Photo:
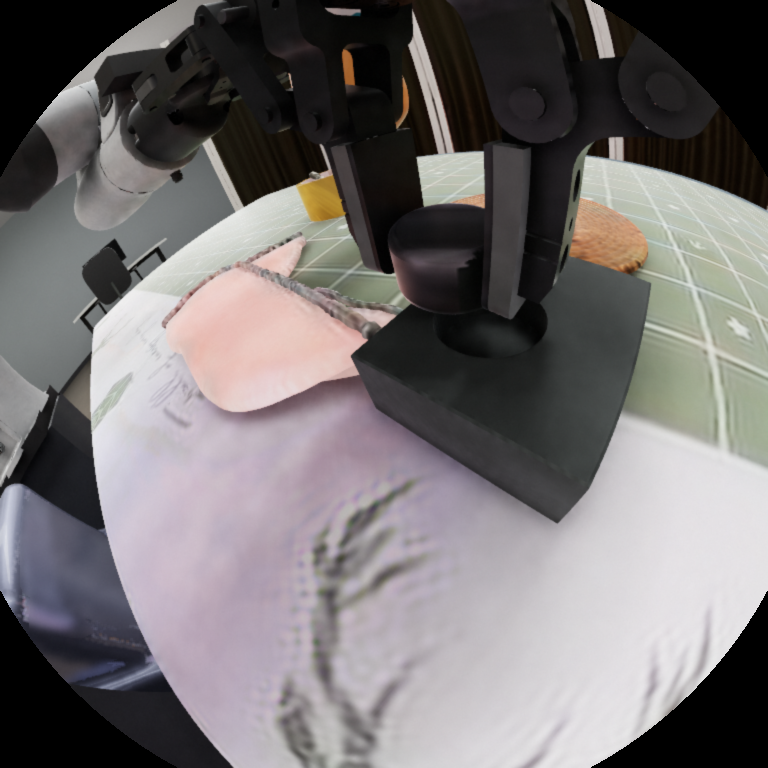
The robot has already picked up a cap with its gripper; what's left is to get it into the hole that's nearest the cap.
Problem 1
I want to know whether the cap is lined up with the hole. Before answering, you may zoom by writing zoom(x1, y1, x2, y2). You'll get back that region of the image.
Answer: zoom(310, 160, 580, 430)
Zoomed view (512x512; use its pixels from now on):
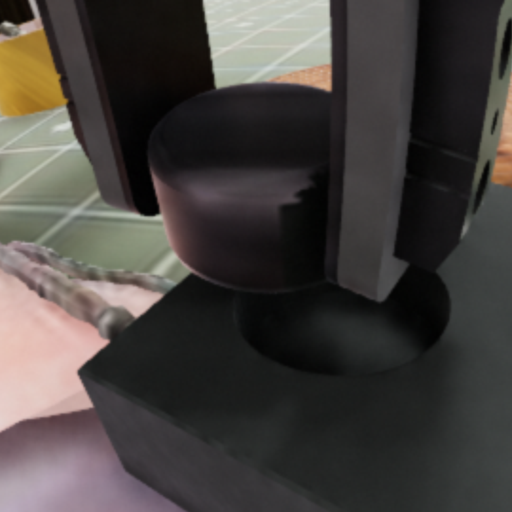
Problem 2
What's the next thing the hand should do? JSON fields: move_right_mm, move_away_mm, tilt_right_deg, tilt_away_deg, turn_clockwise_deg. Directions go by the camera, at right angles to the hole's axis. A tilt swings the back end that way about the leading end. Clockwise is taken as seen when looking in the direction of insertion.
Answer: {"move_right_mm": 9.1, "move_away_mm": -8.2, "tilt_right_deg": -5, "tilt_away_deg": 8, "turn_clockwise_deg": 0}
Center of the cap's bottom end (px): (270, 228)
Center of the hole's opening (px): (341, 296)
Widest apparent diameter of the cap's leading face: 201 px
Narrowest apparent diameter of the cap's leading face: 125 px
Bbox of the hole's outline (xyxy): [232, 238, 450, 375]
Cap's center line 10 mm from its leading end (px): (266, 171)
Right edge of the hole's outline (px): (447, 290)
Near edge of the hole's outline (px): (352, 375)
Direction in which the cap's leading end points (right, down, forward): [0.21, 0.54, 0.82]
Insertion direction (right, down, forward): [0.27, 0.64, 0.72]
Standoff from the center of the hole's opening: 7.3 mm
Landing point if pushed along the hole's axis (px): (276, 269)
